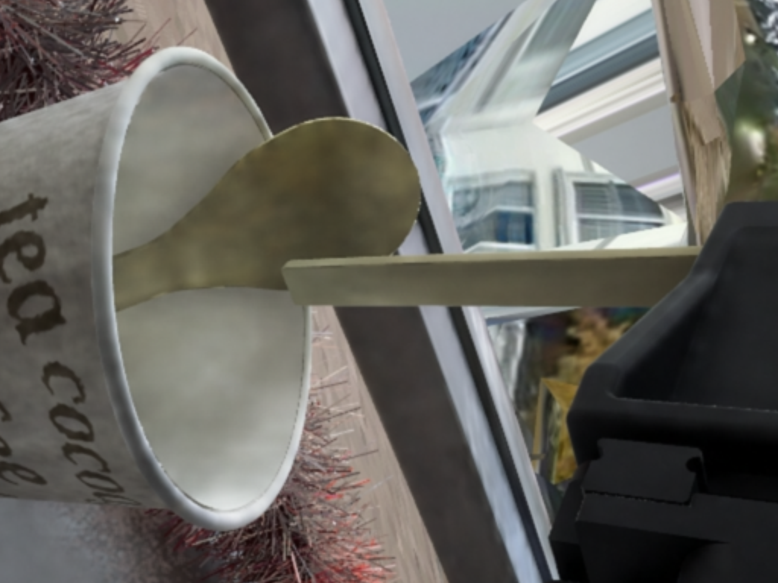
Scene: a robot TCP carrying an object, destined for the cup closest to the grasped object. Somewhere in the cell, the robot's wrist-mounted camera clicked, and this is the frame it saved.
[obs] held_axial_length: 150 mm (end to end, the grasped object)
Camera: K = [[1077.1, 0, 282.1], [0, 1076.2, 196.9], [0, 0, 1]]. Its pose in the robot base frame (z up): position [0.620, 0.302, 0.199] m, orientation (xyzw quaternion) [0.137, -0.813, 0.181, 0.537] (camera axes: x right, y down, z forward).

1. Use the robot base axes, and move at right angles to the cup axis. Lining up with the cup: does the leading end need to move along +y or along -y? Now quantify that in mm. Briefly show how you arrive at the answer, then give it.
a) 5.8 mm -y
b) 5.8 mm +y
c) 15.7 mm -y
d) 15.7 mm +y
Move toward the bottom of the picture ≈ -2.2 mm, along [-0.40, 0.92, 0.00]
Move to the far side ≈ -19.5 mm, along [-0.92, -0.40, 0.00]
y: -2.2 × 0.92 + -19.5 × -0.4 = 5.8 mm
Answer: b
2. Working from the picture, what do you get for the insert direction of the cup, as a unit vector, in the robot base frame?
[0.00, 0.00, -1.00]
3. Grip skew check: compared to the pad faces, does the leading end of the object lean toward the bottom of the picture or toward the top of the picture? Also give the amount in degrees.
down, 1 degree
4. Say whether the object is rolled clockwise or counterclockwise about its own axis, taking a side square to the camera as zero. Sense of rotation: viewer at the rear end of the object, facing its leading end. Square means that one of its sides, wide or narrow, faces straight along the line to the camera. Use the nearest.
counterclockwise
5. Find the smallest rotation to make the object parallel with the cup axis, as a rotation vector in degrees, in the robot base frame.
[8, -7, 0]
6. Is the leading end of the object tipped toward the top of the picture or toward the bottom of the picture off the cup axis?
up
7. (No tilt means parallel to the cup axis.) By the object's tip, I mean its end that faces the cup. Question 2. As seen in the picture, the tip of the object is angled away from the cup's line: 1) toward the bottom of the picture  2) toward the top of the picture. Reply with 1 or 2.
2
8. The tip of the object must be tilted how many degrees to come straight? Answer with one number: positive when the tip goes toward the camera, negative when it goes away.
+9°
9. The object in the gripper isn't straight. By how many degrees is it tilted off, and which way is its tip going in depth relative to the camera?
9°, tip away from the camera
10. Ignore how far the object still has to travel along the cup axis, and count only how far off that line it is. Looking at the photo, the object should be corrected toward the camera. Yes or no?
Yes
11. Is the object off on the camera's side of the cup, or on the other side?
the other side
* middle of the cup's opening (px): [224, 280]
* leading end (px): [290, 283]
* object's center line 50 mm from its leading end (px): [533, 277]
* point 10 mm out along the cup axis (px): [273, 273]
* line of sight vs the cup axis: 65 degrees
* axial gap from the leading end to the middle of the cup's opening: 5.5 mm
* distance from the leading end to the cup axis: 19.6 mm
